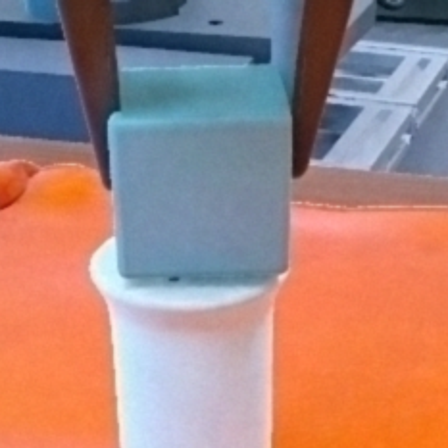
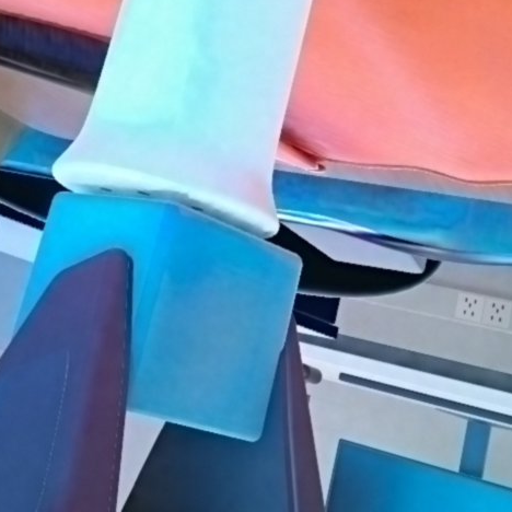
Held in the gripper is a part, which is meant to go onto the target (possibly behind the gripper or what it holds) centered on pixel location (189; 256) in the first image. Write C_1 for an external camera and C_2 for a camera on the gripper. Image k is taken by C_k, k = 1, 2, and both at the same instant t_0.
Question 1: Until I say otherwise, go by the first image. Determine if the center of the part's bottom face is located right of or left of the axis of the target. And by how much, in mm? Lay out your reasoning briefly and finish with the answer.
Leading end at [203, 244], target at [189, 256]
Gap along the axis ≈ 1.1 mm
Pushed straight on, it lands at [203, 251]
Its miss has a component of 14.0 px right
Scale that way ≈ 6.83 px/mm
Offset = 14.0 / 6.83 = 2.0 mm
Final answer: 2.0 mm right
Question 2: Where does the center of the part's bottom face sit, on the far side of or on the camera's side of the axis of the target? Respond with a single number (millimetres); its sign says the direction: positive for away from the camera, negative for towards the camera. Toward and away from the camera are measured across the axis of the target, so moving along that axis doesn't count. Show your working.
The first image: leading end at [203, 244], target at [189, 256]
The second image: leading end at [178, 222], target at [162, 208]
Let g be the gap along the axis, d the offset away from the first image's camera, and s the offset to the right in the first image
s ≈ 2.0 mm
In the first image it looks 1.6 mm out along the axis: 0.91 g + 0.42 d = 1.6
In the second image it looks 2.4 mm across the axis (right is positive): 0.64 d + 0.77 s = 2.4
Solving: g = 1.1 mm, d = 1.3 mm
Final answer: +1.3
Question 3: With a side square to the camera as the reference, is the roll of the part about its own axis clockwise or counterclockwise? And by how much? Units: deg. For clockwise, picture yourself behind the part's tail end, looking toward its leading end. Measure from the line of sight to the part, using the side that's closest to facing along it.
0 deg
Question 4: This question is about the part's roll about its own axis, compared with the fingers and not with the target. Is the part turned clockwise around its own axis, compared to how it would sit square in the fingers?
yes
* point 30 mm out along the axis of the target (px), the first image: [182, 48]
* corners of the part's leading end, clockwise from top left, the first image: [125, 215], [280, 210], [290, 277], [117, 282]
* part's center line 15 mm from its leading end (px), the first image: [200, 145]
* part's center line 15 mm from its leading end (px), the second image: [147, 341]
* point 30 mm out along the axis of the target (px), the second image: [95, 453]
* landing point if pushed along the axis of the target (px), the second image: [180, 213]
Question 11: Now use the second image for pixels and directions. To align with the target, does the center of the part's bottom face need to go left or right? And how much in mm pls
2.4 mm left
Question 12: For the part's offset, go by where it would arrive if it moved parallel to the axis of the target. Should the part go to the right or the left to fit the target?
It should go to the left.
